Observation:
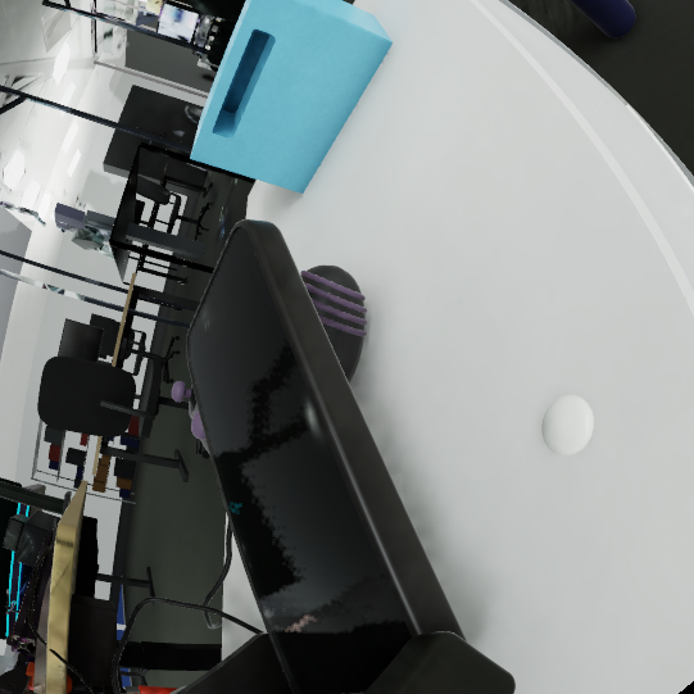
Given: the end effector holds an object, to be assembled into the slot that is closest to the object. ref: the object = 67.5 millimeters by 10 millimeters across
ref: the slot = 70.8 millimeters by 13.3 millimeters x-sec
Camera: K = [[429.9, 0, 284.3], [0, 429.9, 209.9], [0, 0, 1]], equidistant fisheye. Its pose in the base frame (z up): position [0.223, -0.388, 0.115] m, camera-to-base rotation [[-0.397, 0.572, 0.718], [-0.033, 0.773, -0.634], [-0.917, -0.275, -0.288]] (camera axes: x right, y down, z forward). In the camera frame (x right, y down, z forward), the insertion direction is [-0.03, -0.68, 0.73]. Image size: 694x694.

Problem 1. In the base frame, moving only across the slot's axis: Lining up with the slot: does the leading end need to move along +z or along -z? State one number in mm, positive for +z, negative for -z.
-0.1
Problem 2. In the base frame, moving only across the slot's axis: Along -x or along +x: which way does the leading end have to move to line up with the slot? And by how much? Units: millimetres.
+x, 0.4 mm
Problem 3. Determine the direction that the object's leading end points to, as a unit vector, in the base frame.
[0.24, -0.93, 0.27]
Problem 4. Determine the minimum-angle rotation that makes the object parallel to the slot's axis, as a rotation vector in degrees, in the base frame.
[16, 2, -6]
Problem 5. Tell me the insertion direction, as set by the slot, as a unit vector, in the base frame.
[0.15, -0.99, 0.00]
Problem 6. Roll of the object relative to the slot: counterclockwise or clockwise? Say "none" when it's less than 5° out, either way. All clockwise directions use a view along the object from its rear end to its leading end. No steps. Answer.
none
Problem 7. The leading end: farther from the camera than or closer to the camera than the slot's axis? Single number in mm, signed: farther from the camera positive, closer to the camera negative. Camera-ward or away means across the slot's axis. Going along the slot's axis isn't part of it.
-0.4
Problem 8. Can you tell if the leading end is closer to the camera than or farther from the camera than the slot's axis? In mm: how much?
Closer, 0.4 mm
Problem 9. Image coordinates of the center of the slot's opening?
(242,87)
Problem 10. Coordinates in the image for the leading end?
(220,284)
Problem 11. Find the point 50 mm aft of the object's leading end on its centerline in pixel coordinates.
(265,432)
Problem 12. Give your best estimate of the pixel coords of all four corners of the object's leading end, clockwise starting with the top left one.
(235,216), (266,219), (209,334), (184,334)
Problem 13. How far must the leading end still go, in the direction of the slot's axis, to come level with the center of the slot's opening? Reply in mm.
136.2 mm
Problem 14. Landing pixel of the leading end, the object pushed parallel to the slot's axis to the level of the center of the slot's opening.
(242,86)
